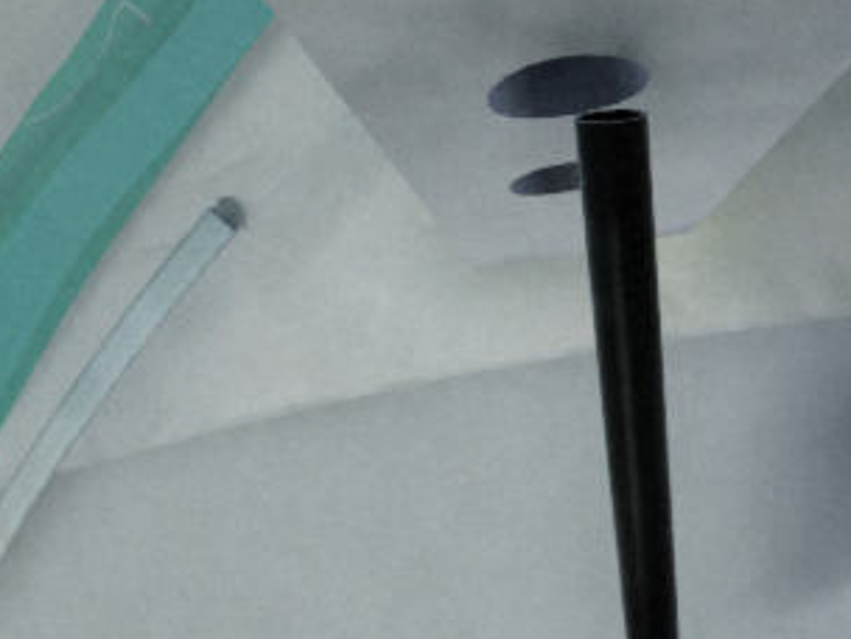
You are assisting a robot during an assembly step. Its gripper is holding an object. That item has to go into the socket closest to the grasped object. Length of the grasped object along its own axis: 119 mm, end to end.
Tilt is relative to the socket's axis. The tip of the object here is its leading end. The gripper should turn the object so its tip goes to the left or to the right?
So the tip goes to the left.
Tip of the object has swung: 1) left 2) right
2
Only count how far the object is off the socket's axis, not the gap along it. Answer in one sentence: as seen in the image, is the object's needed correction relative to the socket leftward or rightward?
Its needed correction is leftward.
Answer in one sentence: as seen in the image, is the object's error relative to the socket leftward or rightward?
Its error is rightward.
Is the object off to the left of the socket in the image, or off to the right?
It's off to the right.
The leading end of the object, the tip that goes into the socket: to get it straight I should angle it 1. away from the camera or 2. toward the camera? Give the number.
1
